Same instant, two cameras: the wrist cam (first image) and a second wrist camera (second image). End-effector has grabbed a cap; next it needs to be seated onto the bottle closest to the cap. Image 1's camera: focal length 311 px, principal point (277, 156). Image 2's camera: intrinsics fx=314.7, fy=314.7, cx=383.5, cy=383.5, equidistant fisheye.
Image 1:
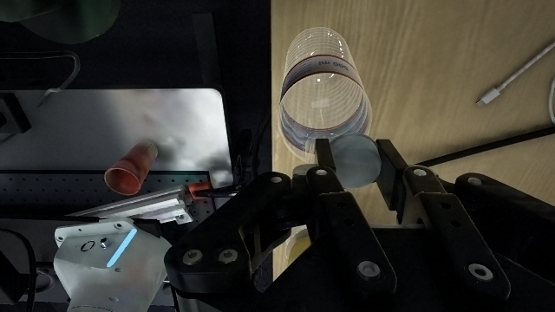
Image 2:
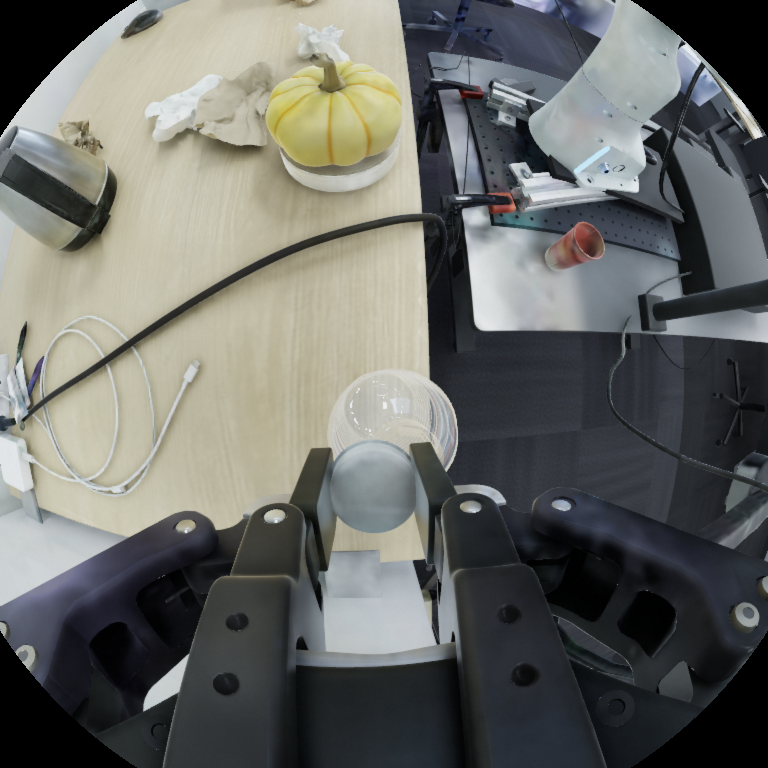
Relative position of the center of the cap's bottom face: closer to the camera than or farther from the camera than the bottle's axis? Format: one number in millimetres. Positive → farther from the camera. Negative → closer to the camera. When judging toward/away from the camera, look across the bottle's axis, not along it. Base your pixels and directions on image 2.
2.4
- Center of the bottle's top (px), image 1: (328, 160)
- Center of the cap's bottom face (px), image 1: (351, 155)
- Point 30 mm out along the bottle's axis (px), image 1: (331, 197)
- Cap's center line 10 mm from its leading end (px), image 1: (354, 166)
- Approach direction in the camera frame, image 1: [0.07, -0.57, 0.82]
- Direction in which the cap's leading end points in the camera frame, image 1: [0.05, -0.56, 0.83]
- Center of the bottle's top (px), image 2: (407, 461)
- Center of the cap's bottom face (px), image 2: (373, 481)
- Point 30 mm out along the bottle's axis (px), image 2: (425, 494)
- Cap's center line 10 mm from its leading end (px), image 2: (374, 493)
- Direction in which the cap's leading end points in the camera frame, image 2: [-0.05, -0.05, 1.00]
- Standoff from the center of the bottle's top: 2.5 mm
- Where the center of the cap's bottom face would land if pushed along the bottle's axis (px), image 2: (373, 479)
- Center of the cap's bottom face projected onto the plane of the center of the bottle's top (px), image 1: (350, 153)
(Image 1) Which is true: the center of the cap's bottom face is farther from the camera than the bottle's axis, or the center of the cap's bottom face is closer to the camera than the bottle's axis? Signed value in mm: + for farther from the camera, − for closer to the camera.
-2.7
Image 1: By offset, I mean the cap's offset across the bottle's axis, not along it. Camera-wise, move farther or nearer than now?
Farther
